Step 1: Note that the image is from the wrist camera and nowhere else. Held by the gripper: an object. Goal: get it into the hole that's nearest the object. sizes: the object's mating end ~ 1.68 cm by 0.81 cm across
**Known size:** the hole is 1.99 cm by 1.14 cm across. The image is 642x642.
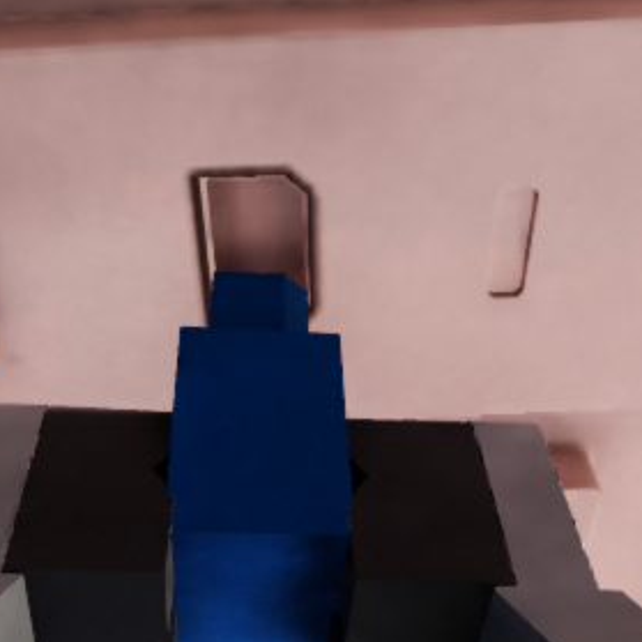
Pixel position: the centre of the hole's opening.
(258, 257)
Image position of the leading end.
(258, 341)
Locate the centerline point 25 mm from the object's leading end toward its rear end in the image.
(253, 603)
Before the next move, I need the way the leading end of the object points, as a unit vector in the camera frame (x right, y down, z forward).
[0.01, -0.77, 0.64]
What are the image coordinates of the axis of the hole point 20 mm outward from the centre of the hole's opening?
(261, 370)
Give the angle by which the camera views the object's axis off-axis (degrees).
48 degrees
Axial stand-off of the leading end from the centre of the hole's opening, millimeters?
24.0 mm
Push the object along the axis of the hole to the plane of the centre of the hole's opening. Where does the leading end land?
(254, 204)
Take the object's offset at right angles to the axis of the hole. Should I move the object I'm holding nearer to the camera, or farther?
I should move it farther.
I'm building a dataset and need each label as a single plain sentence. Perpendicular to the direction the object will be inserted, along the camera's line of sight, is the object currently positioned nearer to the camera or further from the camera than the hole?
It is positioned nearer to the camera.
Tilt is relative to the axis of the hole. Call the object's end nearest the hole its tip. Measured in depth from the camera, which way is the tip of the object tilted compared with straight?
Toward the camera
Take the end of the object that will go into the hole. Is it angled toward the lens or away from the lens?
Toward the lens
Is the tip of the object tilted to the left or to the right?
The tip is tilted to the right.
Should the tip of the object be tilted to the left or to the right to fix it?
The tip should be tilted to the left.
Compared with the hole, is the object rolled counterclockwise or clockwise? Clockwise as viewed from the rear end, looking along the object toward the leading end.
Clockwise
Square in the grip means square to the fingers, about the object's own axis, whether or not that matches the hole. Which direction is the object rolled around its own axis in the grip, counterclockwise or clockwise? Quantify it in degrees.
0 degrees
